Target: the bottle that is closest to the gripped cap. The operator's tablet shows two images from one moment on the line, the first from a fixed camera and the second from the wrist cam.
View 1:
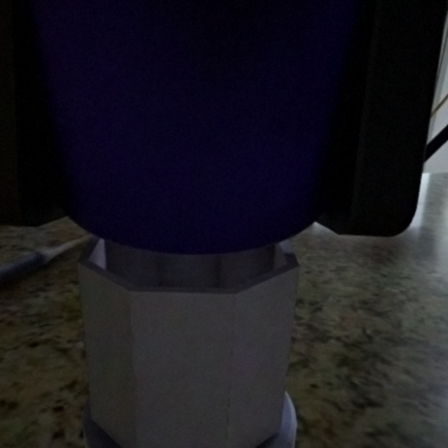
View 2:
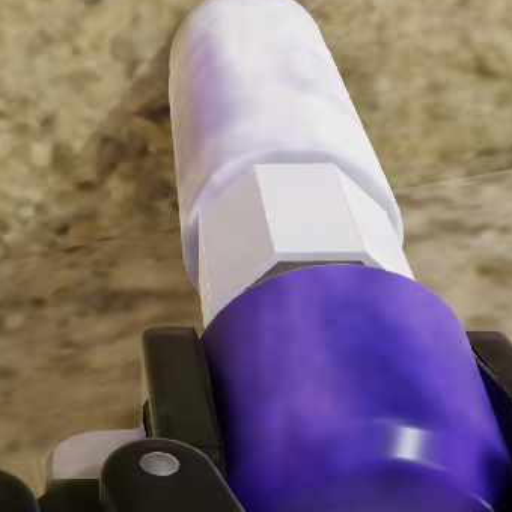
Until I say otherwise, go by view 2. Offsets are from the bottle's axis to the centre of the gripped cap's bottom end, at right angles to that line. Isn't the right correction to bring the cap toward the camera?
No
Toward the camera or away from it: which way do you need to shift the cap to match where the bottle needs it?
Away
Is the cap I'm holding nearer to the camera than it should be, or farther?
It's nearer than it should be.
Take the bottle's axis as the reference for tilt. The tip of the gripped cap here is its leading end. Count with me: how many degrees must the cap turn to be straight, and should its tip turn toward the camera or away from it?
10 degrees, away from the camera.
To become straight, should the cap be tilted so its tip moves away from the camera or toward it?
It should be tilted so its tip moves away from the camera.
